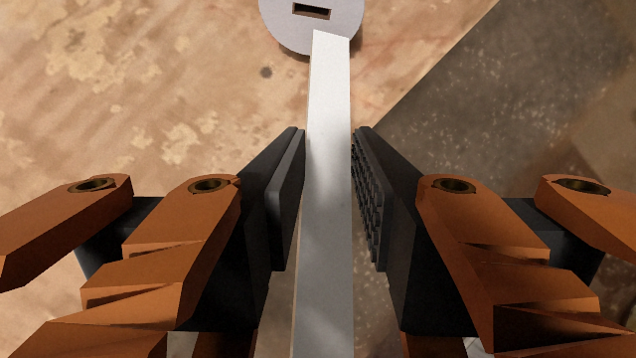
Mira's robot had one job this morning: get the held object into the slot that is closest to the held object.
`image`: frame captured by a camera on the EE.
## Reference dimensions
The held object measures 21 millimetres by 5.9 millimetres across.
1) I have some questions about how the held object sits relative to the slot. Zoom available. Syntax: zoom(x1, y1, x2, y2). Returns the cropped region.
zoom(220, 0, 440, 220)
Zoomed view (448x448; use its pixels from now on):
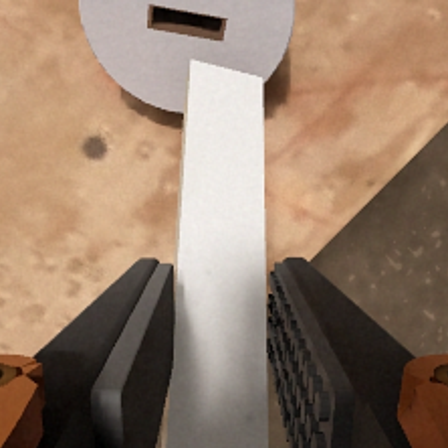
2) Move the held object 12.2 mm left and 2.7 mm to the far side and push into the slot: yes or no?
No. Turn the held object 5° counterclockwise, as seen from its rear end. Then make that move, and push it straight in.
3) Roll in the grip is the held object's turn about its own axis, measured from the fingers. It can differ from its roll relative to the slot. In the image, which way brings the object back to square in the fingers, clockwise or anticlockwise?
anticlockwise
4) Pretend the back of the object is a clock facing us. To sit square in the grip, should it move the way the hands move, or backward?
It should move backward, 16°.
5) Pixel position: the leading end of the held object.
(224, 77)
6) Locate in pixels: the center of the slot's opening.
(186, 23)
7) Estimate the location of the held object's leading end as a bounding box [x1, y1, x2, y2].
[186, 59, 262, 95]
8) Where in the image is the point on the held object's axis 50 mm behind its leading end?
(220, 219)
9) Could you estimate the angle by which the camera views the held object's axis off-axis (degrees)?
38°
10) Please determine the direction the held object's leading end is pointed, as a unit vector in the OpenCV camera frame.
[0.04, -0.92, 0.40]
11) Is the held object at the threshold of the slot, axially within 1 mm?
No
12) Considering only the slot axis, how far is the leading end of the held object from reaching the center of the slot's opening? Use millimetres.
26.8 mm
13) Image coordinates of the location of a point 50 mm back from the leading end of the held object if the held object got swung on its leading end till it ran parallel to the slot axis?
(218, 217)
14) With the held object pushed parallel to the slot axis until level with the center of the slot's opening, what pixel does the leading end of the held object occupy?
(226, 18)
